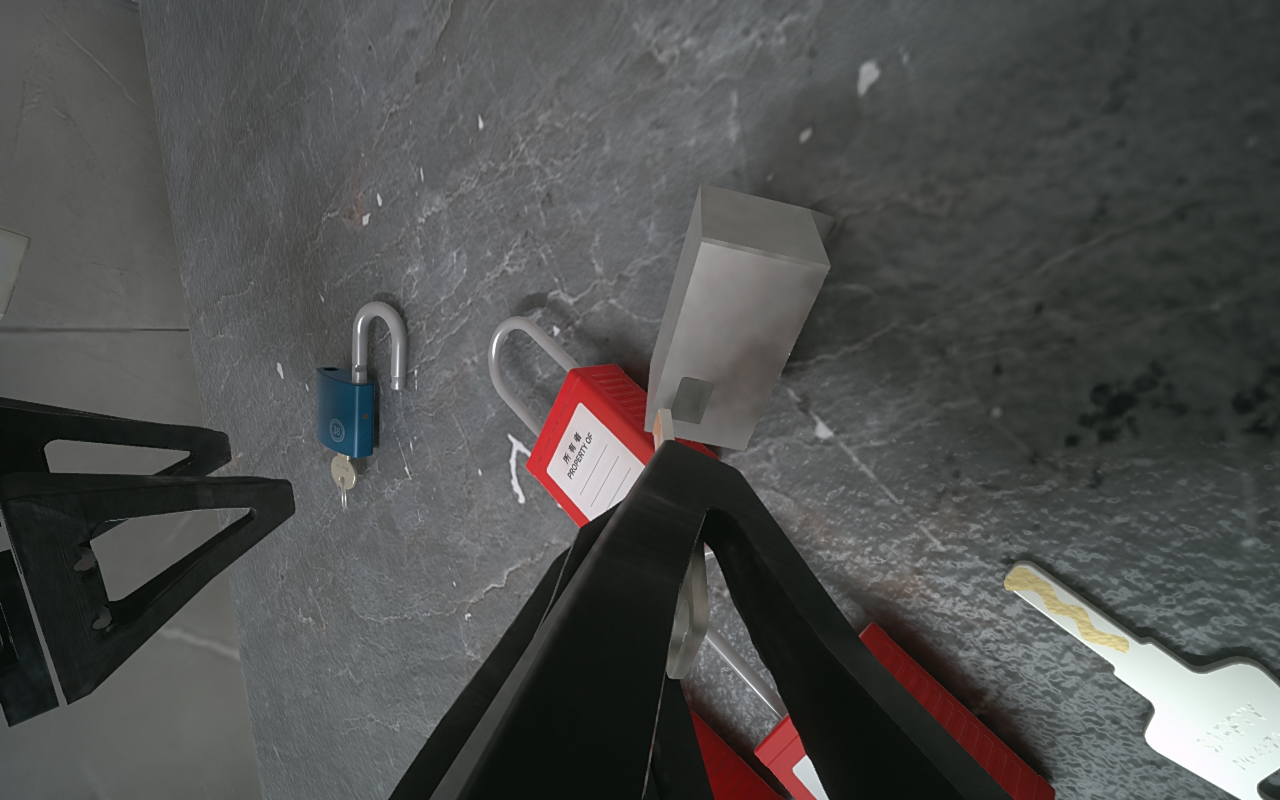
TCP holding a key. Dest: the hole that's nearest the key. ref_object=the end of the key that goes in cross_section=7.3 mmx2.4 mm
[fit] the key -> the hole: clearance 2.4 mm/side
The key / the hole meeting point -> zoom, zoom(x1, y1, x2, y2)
zoom(560, 320, 740, 500)
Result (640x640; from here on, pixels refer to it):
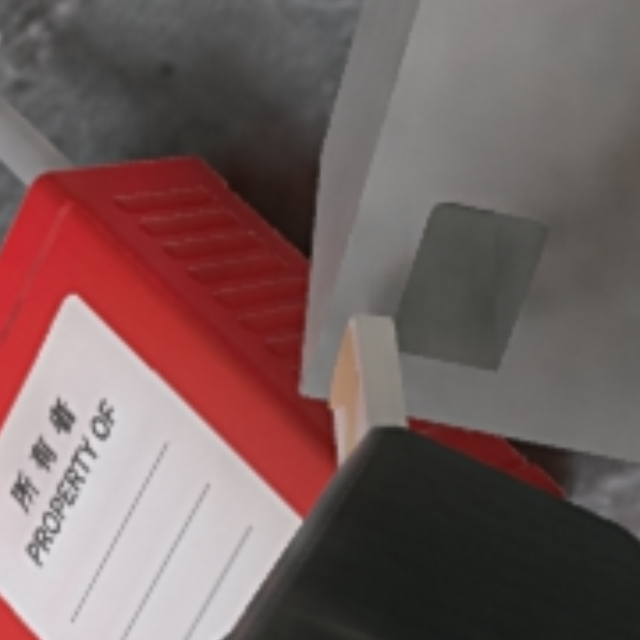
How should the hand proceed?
Tilt the key's tail end 6° to the left, pivoting on its leading end. Shift the key 6.2 mm to the right and 2.3 mm nearer to the camera. Then slide it straight in.
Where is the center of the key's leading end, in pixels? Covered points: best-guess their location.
(359, 344)
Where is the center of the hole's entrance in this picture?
(466, 288)
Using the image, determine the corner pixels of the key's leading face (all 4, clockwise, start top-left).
(352, 297), (392, 302), (366, 390), (328, 386)
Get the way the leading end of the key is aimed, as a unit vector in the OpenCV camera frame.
[-0.04, -0.63, 0.78]
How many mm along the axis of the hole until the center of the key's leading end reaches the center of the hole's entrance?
2.8 mm
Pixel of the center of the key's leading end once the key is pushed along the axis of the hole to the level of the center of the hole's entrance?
(361, 314)
